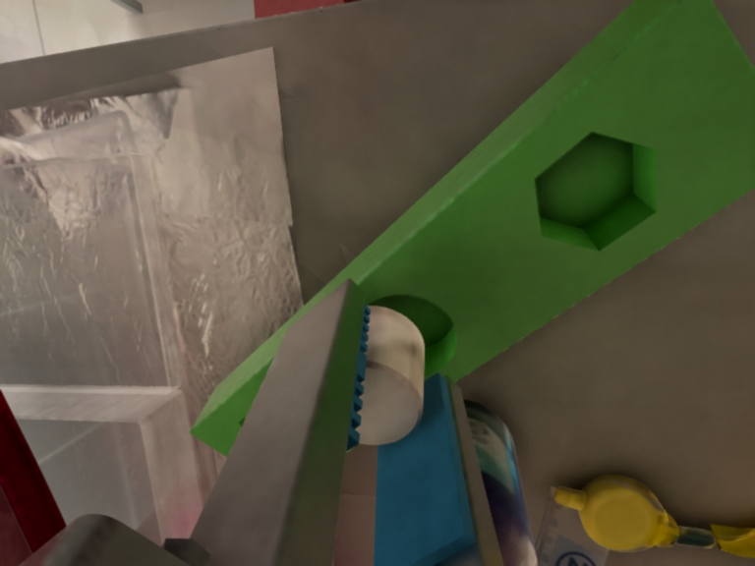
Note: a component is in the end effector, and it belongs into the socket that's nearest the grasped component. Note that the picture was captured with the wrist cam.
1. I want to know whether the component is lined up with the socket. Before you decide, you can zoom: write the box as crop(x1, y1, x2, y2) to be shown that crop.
crop(270, 200, 510, 440)
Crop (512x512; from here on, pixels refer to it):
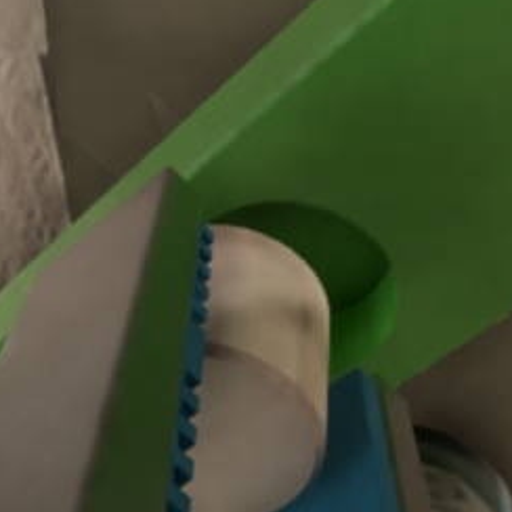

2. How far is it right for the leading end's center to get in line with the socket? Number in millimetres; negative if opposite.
7.8

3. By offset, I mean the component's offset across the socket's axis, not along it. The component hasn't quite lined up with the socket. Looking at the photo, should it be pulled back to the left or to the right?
It should be pulled back to the right.

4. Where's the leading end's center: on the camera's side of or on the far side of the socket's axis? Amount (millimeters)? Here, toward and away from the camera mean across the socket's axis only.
2.3 mm to the camera's side

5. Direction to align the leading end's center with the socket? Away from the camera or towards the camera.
away
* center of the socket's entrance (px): [287, 295]
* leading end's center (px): [226, 312]
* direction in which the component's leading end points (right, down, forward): [0.11, -0.50, 0.86]
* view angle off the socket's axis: 37°
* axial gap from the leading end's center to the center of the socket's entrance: 8.4 mm
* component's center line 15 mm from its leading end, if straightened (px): [211, 392]
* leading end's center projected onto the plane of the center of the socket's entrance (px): [233, 273]
